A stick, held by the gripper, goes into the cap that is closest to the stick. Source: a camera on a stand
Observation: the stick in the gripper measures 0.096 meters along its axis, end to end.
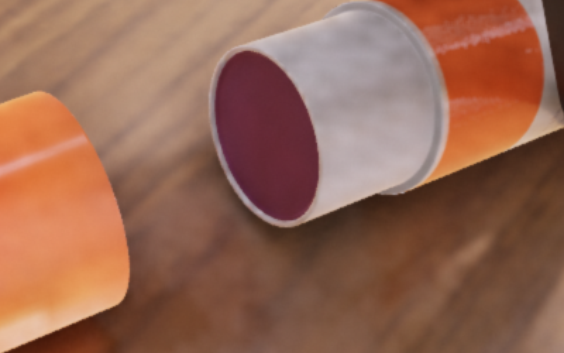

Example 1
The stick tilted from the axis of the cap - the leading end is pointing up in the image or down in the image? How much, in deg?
up, 1 deg
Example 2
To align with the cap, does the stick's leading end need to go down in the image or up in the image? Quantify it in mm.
up, 1.2 mm
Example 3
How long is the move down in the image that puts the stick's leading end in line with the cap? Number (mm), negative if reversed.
-1.2
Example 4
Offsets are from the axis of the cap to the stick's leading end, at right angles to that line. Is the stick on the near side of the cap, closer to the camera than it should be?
Yes
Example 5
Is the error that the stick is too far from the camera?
No
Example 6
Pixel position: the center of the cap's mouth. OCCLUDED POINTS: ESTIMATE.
[72, 201]
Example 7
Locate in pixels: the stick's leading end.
[260, 139]
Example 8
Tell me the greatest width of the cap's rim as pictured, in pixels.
211 px
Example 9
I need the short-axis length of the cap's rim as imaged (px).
69 px
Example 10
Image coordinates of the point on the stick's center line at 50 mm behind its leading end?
[536, 40]
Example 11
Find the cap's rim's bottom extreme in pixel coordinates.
[110, 298]
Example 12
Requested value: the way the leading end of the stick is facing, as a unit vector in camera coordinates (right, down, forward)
[-0.89, 0.34, -0.31]
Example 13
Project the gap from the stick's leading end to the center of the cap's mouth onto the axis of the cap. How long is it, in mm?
26.7 mm
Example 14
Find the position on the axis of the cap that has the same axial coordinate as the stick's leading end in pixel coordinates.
[252, 132]
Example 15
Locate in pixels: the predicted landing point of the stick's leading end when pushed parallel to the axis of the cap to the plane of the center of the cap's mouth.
[79, 209]
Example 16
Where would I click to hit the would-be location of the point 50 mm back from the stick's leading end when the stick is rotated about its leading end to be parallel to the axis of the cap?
[532, 33]
